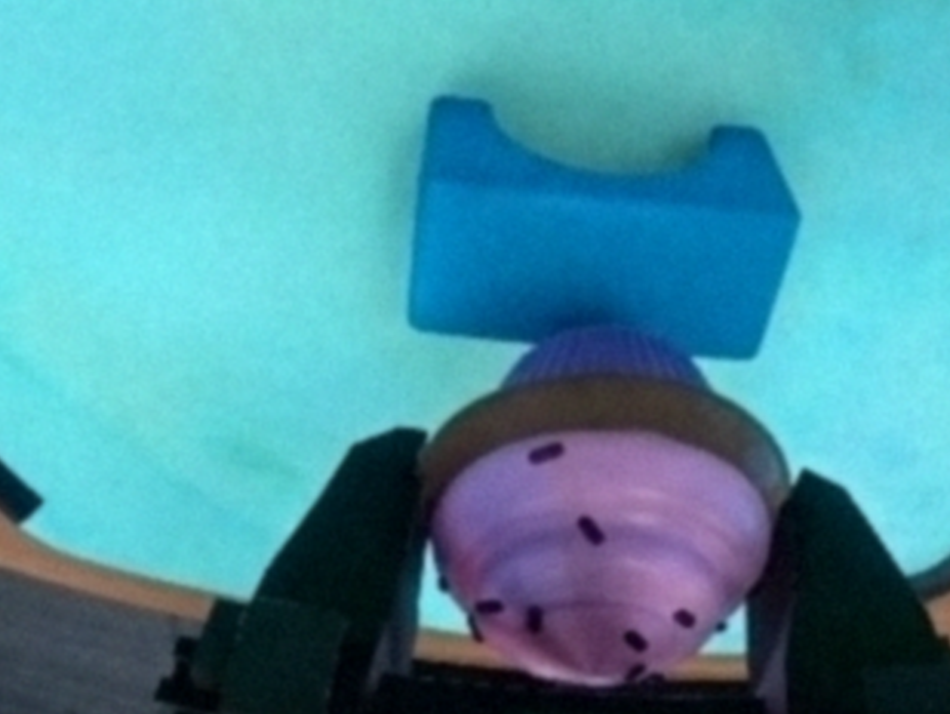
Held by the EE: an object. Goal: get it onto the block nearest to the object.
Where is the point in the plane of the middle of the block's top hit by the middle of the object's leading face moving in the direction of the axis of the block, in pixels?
(601, 353)
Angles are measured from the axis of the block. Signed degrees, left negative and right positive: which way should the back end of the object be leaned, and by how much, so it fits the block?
+4.3°
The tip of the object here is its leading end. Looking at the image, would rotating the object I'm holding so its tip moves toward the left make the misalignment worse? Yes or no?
No
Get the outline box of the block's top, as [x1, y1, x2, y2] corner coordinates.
[411, 182, 805, 365]
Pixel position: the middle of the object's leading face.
(605, 394)
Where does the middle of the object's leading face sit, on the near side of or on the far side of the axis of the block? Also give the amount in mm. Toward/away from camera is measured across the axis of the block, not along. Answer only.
far side, 14.7 mm
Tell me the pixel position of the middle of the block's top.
(604, 283)
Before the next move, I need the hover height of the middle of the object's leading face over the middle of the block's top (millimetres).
9.7 mm
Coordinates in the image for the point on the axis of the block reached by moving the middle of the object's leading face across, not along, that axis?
(608, 323)
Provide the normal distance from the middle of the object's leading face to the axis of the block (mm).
14.8 mm
